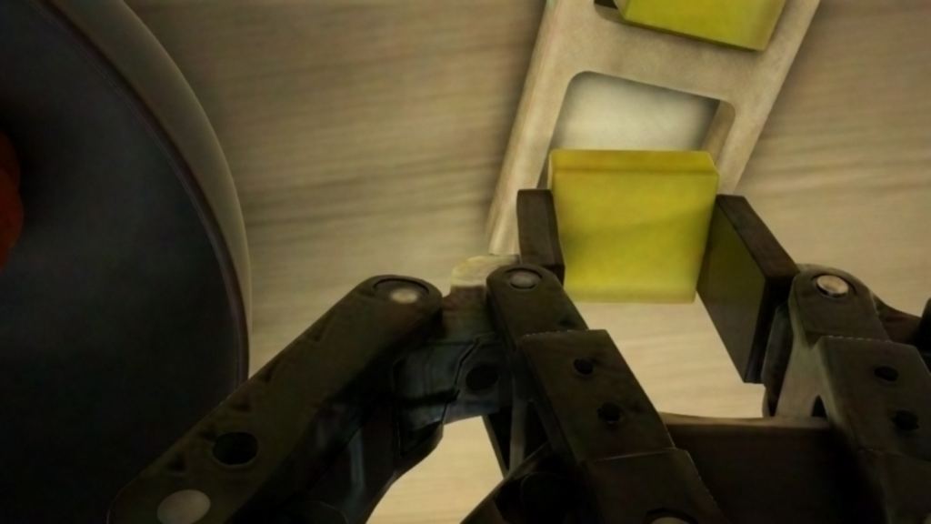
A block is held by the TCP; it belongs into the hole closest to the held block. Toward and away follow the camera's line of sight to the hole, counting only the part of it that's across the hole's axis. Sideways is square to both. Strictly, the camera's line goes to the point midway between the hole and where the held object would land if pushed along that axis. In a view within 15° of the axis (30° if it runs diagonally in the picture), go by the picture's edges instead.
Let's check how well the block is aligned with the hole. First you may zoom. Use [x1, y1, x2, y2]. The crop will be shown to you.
[320, 0, 780, 460]
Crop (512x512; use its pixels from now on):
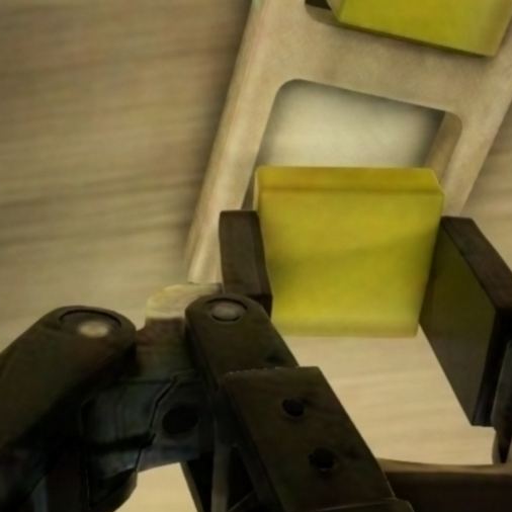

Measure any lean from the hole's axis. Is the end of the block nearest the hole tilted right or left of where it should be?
right

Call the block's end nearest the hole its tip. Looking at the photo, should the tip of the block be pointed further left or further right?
It should be pointed further left.

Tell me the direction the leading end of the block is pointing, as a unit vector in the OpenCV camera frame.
[0.02, -0.56, 0.83]

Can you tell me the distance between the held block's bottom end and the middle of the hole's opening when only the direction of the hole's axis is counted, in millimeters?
20.2

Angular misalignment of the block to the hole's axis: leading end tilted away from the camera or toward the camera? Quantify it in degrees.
1 degree toward

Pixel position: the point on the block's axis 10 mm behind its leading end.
(341, 267)

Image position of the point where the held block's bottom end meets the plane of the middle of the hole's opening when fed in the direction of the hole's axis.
(318, 193)

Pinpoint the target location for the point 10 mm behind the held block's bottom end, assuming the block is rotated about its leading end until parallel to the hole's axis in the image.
(343, 265)

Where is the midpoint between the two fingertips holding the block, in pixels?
(336, 260)

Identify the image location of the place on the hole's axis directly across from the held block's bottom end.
(363, 228)

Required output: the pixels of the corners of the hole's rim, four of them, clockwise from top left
(281, 74), (469, 116), (399, 278), (229, 244)

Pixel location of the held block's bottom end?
(334, 239)

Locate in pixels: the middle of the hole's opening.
(344, 183)

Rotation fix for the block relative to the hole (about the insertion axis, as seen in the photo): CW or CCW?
CW

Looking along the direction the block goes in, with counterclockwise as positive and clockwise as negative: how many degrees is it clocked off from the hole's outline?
12°

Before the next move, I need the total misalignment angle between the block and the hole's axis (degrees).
3
